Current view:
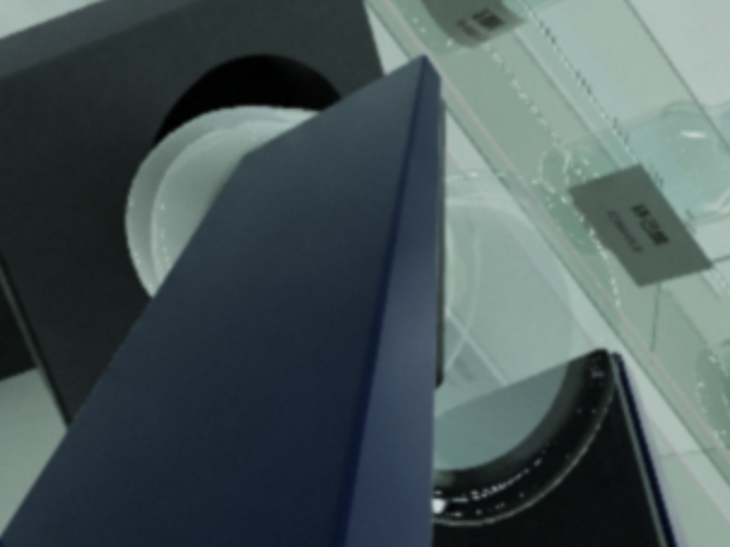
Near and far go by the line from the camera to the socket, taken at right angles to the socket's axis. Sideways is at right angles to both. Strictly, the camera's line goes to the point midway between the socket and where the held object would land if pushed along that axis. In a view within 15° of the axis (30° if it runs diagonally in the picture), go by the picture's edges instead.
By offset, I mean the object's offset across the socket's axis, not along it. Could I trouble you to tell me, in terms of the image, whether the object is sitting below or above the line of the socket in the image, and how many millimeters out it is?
Below, 10.5 mm

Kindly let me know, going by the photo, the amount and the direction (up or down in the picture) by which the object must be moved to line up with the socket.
Up, 10.5 mm

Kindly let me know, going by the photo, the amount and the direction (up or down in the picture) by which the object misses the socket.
Down, 10.5 mm

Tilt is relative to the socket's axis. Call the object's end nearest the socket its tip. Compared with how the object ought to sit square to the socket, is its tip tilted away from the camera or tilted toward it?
Away from the camera

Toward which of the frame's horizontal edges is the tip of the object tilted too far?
Toward the bottom edge

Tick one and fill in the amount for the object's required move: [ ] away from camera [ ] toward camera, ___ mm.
Away from camera, 2.1 mm

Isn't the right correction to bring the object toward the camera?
No
